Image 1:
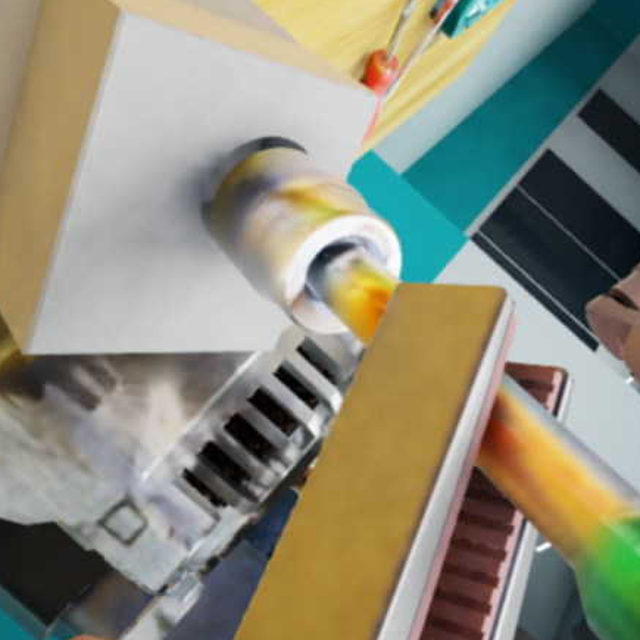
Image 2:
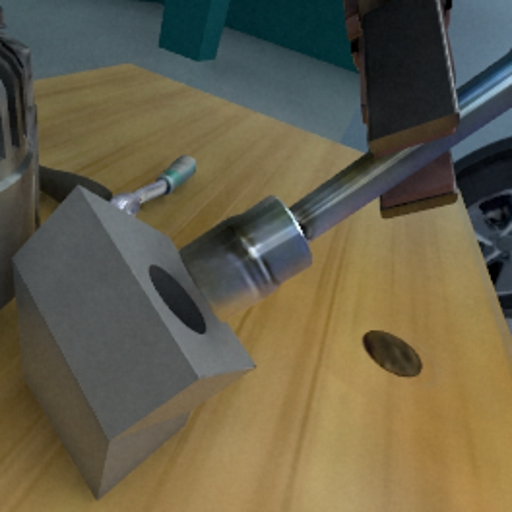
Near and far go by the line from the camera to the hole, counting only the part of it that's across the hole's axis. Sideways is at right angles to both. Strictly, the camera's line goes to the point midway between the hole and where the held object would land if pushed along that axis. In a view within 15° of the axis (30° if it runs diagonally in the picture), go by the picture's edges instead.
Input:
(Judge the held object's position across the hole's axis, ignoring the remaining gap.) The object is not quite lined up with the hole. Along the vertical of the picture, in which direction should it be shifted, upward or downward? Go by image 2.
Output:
Upward
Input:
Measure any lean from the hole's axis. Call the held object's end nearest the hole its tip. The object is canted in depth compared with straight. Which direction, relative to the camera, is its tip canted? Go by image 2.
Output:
Toward the camera
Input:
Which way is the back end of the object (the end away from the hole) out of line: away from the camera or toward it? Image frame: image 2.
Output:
Away from the camera
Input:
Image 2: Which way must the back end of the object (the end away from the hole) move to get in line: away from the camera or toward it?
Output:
Toward it
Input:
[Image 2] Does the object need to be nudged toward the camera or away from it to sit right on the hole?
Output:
Toward it
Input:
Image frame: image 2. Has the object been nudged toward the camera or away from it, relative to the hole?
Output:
Away from it
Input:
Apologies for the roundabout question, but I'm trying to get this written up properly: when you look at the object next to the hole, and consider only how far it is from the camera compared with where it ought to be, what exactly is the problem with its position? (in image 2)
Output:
It's too far from the camera
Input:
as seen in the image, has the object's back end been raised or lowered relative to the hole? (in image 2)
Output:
it's been lowered.
